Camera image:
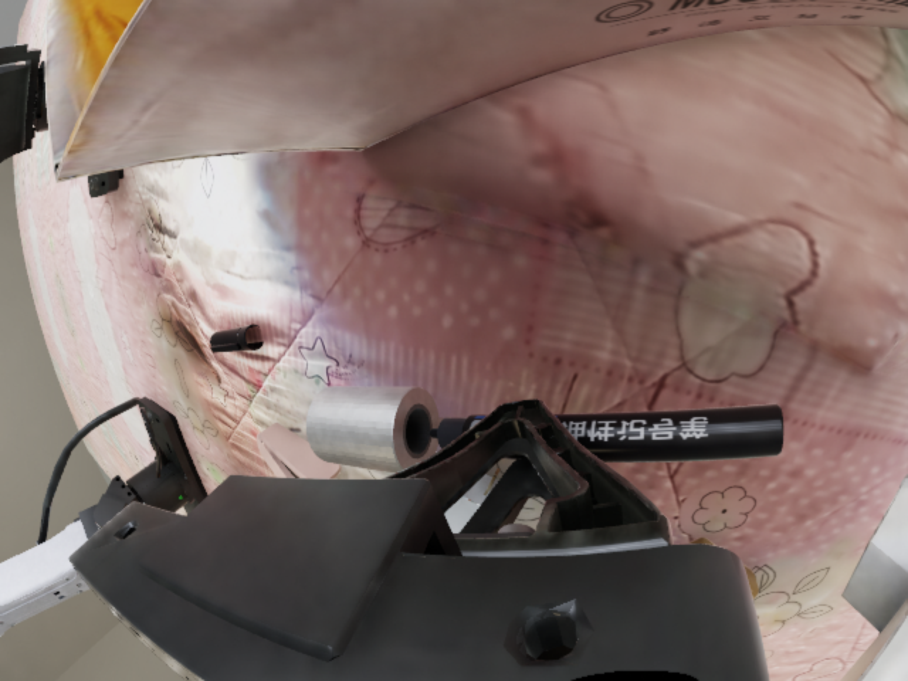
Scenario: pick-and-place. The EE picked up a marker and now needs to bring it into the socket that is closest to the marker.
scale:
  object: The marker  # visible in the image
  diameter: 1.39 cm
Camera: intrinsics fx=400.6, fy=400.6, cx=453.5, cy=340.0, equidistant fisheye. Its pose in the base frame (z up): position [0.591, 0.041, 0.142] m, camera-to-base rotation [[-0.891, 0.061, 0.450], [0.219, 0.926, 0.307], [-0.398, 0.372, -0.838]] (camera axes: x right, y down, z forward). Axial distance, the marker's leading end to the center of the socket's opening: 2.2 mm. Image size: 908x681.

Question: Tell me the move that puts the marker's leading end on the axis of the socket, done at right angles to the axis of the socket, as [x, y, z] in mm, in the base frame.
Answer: [0.0, -2.9, 3.5]
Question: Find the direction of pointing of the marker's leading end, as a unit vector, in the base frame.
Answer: [0.99, 0.09, -0.13]
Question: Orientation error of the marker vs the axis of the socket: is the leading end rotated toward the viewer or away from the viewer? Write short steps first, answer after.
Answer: If it were straight, the marker would be seen about 60° from end-on
It's seen about 51° from end-on
Its rear end leans 60 - 51 = 9° toward the viewer, so its leading end points away from the viewer
So: Away
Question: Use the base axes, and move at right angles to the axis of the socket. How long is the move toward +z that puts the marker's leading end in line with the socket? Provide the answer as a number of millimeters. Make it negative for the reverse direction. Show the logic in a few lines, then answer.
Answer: Move toward the bottom of the picture ≈ -0.4 mm, along [0.00, 0.82, 0.57]
Move away from the viewer ≈ -4.5 mm, along [0.00, 0.57, -0.82]
z: -0.4 × 0.57 + -4.5 × -0.82 = 3.5 mm
So: 3.5
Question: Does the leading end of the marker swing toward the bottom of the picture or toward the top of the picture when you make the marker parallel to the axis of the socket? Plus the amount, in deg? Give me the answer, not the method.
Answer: 0 degrees
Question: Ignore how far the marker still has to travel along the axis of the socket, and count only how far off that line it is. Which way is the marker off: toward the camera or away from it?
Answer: Away from the camera, 4.5 mm.
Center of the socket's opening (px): (418, 431)
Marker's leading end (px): (430, 433)
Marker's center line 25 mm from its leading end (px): (491, 435)
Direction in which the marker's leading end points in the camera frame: [-0.81, 0.10, 0.58]
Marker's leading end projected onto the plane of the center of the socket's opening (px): (425, 432)
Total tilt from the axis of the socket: 9 degrees
